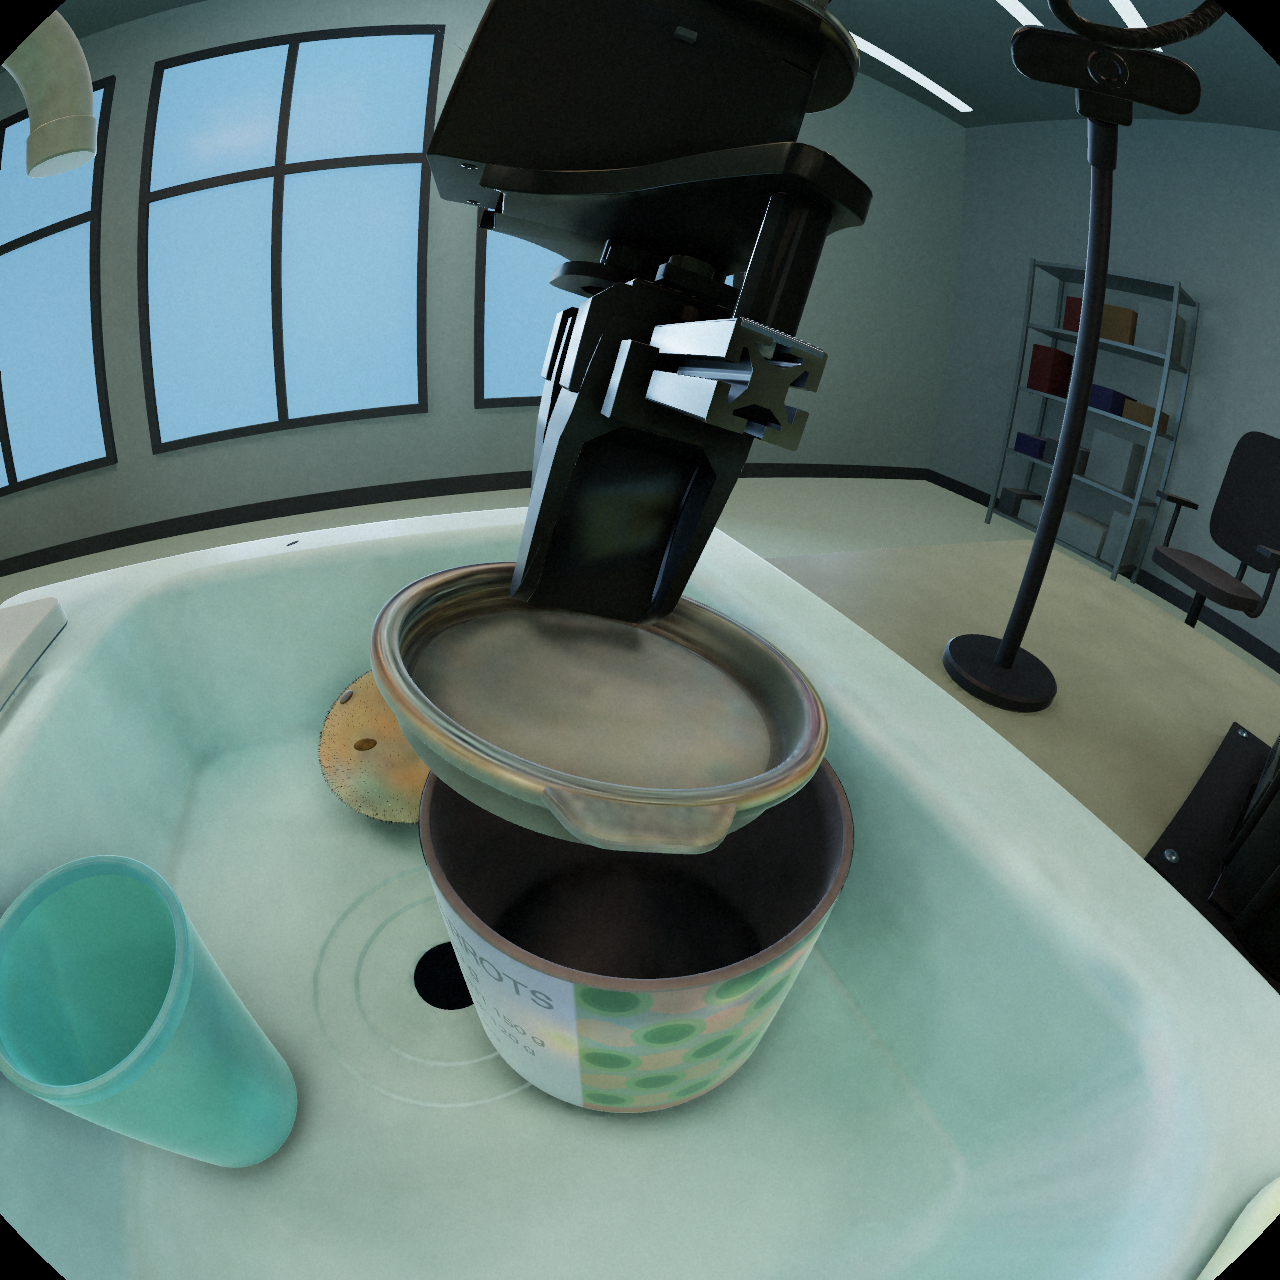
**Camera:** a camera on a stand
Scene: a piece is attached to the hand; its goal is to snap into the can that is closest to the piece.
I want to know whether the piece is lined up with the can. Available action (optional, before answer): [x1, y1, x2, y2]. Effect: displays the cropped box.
[250, 490, 970, 1210]
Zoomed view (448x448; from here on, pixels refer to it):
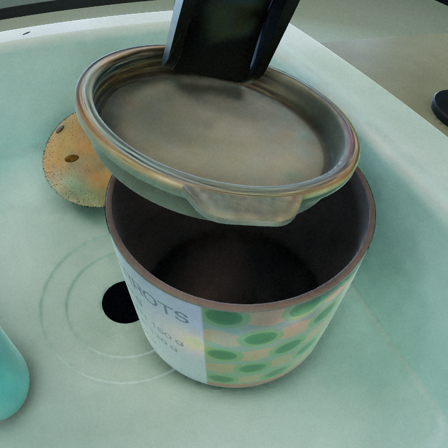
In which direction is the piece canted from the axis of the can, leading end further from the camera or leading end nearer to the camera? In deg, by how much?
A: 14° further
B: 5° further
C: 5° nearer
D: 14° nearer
C
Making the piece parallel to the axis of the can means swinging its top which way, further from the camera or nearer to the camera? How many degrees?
Nearer, 5°
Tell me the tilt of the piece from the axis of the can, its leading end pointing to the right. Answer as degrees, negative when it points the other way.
-11
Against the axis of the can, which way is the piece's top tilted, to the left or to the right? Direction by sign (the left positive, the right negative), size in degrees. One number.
-11
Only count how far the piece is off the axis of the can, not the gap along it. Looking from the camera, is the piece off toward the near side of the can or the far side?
Far side
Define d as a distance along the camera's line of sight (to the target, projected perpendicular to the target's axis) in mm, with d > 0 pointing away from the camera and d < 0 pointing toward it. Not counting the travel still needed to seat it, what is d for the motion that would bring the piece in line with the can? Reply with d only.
-9.2
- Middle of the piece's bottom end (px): (215, 132)
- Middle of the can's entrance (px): (242, 188)
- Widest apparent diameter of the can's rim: 257 px
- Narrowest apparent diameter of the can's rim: 186 px
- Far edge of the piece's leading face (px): (219, 82)
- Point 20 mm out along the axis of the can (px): (247, 115)
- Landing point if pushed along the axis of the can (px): (214, 160)
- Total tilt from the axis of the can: 12°
